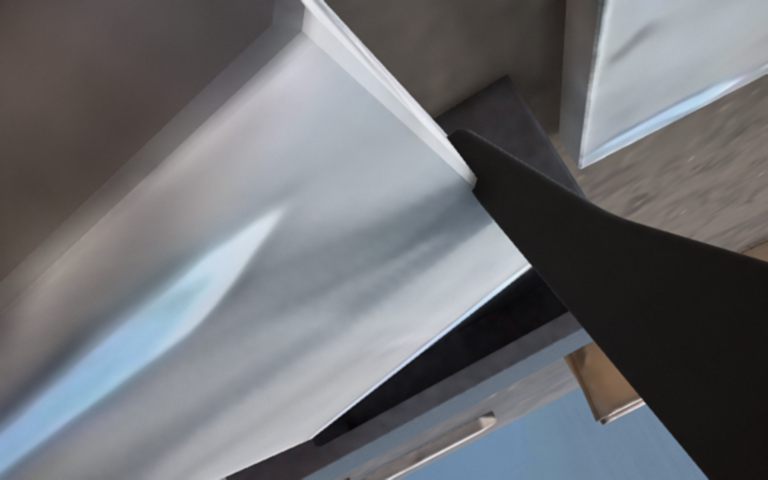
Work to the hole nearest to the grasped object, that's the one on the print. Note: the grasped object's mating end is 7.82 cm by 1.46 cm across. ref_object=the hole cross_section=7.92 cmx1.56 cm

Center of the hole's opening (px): (430, 353)
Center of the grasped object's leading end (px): (408, 327)
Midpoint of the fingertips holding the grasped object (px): (251, 338)
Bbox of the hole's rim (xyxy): [294, 253, 579, 449]
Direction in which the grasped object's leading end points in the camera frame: [0.29, 0.08, 0.95]
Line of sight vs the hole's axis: 16°
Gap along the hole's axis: 11.2 mm
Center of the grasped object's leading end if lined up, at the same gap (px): (418, 349)
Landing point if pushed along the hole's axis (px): (420, 332)
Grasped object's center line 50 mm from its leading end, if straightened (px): (333, 295)
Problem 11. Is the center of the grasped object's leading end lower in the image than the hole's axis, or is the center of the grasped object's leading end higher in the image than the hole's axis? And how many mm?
Higher, 4.2 mm
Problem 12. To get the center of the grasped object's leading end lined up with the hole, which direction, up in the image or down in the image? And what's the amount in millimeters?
Down, 4.2 mm
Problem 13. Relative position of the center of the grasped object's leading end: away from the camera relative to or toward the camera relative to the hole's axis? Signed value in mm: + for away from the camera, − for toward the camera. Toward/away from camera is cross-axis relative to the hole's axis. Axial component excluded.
4.5
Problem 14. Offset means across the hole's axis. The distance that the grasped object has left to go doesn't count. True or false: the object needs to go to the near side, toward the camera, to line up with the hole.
True
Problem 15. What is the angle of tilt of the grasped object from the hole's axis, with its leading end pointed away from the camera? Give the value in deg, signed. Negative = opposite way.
5
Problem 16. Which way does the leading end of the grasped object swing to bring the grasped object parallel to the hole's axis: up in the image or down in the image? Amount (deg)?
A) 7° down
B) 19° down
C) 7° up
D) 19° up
A
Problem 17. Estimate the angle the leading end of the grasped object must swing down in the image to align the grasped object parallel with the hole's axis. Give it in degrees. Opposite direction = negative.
7
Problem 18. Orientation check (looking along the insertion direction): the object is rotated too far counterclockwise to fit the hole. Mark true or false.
True
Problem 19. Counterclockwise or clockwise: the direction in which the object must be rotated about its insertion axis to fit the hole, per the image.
clockwise
